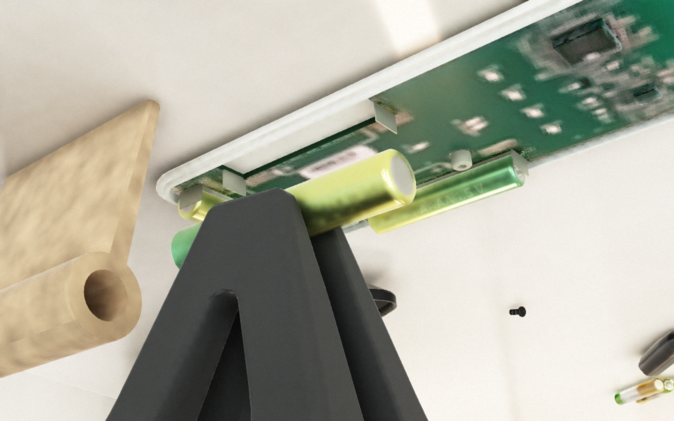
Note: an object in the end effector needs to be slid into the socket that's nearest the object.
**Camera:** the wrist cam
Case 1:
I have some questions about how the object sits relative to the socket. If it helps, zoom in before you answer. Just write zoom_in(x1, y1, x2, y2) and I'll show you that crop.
zoom_in(50, 200, 250, 400)
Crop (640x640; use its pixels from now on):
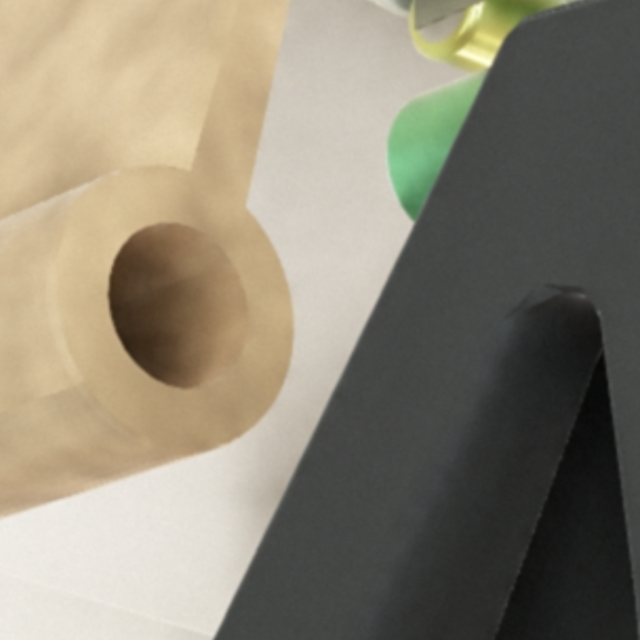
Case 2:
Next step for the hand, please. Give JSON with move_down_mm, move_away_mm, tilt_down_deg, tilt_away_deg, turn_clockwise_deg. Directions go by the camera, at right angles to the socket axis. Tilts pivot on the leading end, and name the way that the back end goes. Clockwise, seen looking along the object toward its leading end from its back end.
{"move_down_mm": 1.7, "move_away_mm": -2.3, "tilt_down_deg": -1, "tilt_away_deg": 0, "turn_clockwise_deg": 0}
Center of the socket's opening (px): (180, 304)
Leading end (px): (427, 174)
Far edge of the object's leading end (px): (477, 156)
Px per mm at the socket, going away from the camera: 15.0
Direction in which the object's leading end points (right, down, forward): [-0.80, 0.28, 0.53]
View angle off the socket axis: 41°
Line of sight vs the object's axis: 47°
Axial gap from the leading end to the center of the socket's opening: 1.76 cm
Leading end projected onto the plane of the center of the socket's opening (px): (199, 263)
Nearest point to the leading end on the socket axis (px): (409, 218)
